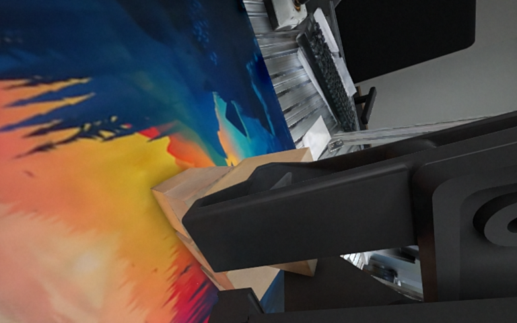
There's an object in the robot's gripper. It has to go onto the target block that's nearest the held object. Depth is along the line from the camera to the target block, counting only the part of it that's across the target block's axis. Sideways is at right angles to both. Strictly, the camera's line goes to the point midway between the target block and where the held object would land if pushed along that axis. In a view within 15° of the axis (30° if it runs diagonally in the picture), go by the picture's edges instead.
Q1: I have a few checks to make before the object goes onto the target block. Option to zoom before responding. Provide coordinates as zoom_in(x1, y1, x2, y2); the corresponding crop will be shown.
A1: zoom_in(120, 100, 320, 300)
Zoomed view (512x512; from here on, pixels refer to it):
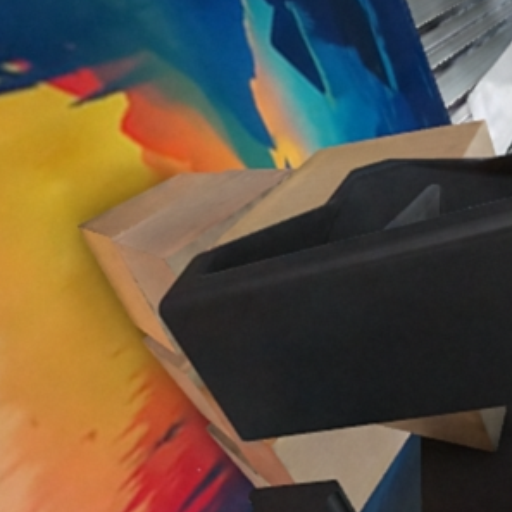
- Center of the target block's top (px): x=276, y=279
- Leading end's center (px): x=308, y=267
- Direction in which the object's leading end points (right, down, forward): [-0.82, 0.13, 0.56]
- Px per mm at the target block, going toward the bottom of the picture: 2.9
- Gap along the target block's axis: 22 mm
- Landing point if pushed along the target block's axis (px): x=271, y=258

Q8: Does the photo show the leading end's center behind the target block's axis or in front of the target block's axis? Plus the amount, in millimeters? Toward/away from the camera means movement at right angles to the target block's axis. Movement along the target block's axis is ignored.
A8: 5 mm in front

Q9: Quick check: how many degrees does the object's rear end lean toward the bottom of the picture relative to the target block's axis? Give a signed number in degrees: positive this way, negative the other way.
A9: -10

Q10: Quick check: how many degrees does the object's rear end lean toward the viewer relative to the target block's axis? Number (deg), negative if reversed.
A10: -10

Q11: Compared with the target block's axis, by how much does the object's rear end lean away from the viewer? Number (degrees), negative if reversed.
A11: 10
